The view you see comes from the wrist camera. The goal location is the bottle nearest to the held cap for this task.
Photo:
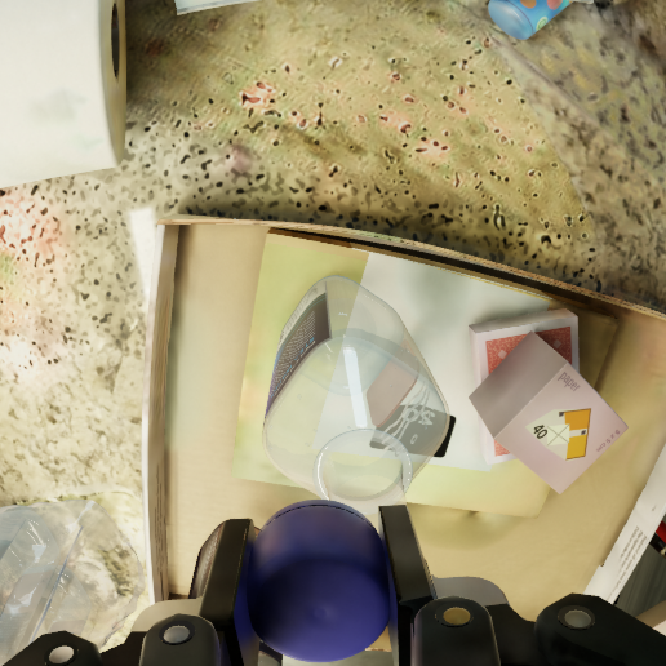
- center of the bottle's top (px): [368, 507]
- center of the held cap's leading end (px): [318, 554]
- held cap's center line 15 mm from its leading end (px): [319, 593]
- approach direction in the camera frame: [-0.06, -0.50, 0.86]
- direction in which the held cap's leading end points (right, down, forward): [-0.06, -0.35, 0.94]
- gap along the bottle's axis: 37.4 mm
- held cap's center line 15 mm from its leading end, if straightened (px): [319, 602]
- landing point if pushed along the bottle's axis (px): [316, 468]
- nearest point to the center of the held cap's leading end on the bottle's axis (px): [381, 596]
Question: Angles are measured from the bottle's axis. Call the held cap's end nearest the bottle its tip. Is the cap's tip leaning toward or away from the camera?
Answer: It's leaning away from the camera.
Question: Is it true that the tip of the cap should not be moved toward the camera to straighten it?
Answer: No
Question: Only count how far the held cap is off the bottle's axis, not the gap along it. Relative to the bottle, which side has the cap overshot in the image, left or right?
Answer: Left
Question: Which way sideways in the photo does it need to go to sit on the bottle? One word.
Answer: right
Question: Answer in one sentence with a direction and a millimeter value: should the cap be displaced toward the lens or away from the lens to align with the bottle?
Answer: It should be displaced 15.4 mm away from the lens.
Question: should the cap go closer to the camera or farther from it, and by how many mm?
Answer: farther from the camera, 15.4 mm
